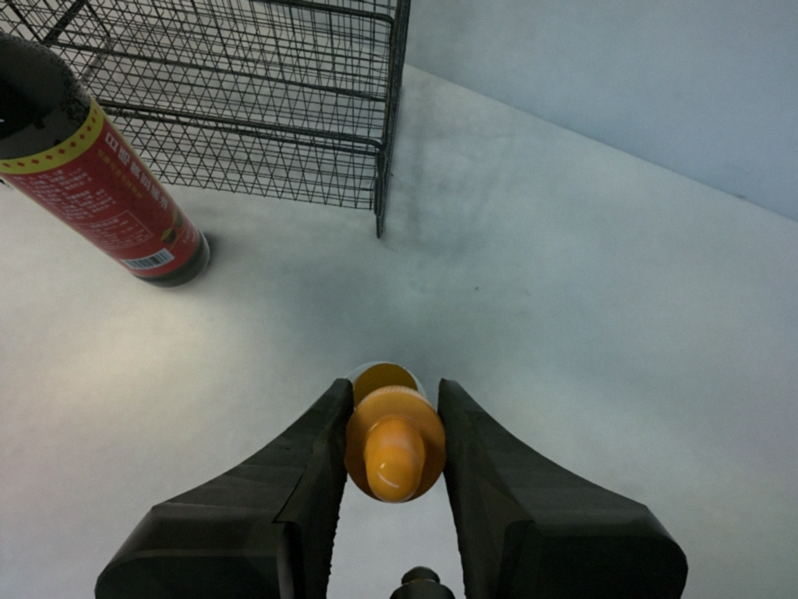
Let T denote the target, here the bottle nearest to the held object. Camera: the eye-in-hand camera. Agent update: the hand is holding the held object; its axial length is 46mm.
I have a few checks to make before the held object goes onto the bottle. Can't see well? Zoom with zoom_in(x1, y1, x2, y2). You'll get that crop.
zoom_in(230, 260, 520, 550)
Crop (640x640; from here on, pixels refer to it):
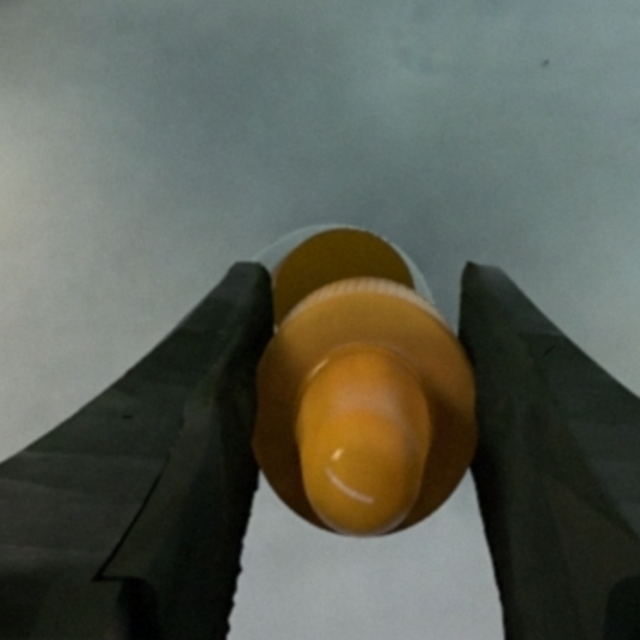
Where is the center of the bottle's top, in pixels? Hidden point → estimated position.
(345, 299)
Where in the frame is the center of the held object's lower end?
(365, 381)
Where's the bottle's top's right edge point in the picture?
(417, 300)
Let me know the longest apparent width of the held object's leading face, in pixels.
214 px
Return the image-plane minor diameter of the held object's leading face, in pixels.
203 px
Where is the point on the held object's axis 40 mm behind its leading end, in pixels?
(362, 465)
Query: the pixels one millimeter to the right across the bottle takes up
5.7
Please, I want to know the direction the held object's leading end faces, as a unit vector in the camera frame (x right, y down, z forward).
[0.00, 0.17, 0.99]
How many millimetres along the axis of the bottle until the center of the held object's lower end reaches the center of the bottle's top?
Hard to tell from nearly end-on: probably 11 to 26 mm. A side view would settle it.
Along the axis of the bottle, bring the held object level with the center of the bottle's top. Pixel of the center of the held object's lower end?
(359, 383)
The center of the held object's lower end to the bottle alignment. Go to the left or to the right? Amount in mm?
left, 2.6 mm
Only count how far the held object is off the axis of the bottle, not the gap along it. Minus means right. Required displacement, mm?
2.6 mm
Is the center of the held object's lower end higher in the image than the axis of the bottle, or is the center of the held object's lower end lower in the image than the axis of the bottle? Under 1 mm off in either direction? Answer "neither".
lower
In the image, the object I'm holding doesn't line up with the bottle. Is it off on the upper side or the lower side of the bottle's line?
lower
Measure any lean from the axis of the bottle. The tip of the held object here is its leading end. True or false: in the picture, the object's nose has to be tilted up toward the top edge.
False
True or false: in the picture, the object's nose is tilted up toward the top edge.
True
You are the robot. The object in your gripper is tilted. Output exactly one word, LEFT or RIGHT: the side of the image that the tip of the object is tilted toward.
RIGHT
